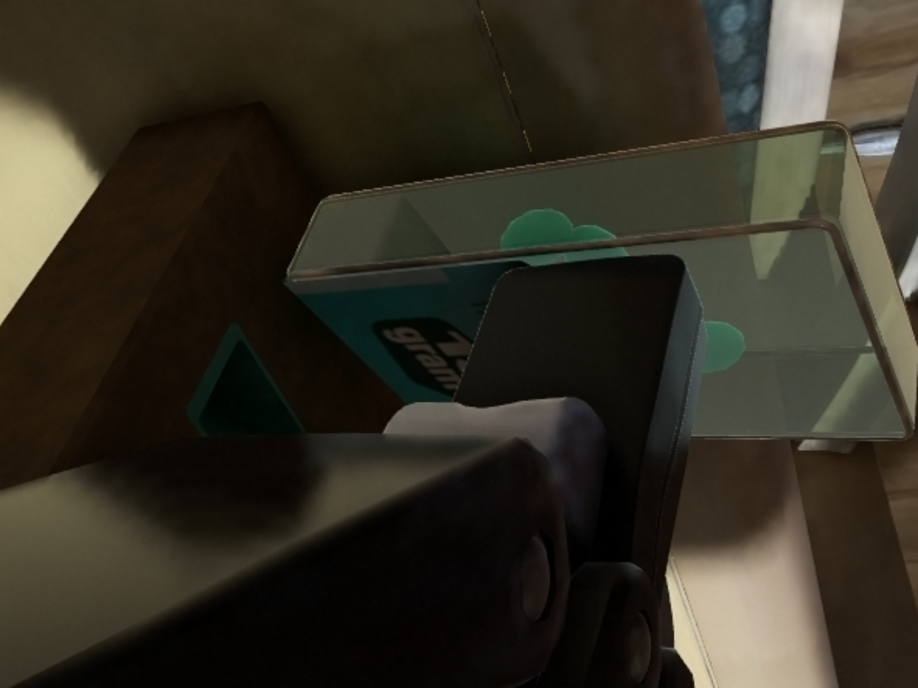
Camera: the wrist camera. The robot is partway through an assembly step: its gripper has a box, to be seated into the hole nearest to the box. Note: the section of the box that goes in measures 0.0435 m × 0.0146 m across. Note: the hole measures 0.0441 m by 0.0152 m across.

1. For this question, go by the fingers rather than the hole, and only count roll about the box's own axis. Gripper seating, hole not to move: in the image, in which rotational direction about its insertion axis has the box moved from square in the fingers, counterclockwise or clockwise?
Counterclockwise
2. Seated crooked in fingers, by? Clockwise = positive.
-10°
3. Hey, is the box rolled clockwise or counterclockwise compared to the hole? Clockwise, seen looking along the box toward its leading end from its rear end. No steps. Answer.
counterclockwise
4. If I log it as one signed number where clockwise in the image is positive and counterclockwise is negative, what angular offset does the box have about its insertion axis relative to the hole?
-11°
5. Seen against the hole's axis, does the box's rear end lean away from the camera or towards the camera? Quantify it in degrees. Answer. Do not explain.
12 degrees towards
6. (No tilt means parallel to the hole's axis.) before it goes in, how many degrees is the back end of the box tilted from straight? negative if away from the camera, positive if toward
+12°
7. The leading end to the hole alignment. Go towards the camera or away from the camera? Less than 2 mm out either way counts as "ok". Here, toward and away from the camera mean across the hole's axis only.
towards
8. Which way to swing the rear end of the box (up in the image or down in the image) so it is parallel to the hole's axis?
up
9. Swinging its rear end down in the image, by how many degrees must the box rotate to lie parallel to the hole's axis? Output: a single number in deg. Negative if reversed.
-3
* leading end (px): (383, 324)
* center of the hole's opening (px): (292, 481)
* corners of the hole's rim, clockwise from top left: (237, 333), (364, 528), (339, 613), (197, 421)
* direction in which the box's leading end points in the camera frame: [-0.83, 0.06, 0.55]
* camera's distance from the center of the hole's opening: 14.6 cm
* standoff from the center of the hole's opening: 11.8 mm
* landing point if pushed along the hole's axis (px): (312, 333)
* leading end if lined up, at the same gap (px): (367, 476)
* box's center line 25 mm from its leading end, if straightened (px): (547, 304)
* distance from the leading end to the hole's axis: 23.2 mm
